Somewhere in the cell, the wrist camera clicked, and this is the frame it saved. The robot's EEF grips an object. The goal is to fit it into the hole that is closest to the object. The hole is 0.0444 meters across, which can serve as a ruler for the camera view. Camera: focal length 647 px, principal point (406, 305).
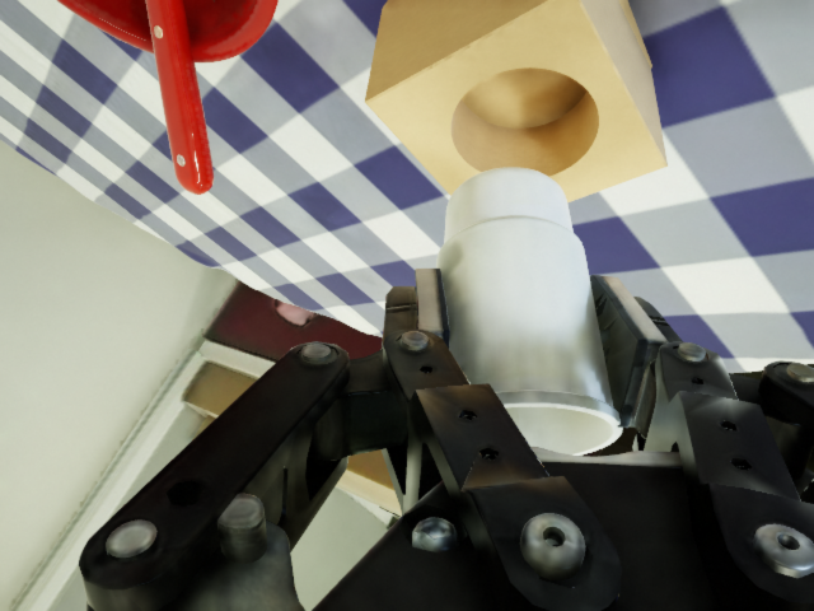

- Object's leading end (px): (505, 198)
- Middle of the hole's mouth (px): (523, 129)
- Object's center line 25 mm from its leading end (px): (510, 273)
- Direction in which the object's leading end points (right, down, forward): [0.02, -0.88, 0.48]
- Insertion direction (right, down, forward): [0.09, -0.84, 0.54]
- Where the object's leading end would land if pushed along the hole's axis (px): (506, 127)
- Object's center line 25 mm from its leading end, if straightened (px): (504, 269)

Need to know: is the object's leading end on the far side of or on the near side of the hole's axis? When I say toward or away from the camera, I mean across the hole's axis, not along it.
Near side

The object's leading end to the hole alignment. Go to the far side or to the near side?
Far side

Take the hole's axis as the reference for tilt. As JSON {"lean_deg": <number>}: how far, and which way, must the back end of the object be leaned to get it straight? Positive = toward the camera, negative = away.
{"lean_deg": 5}
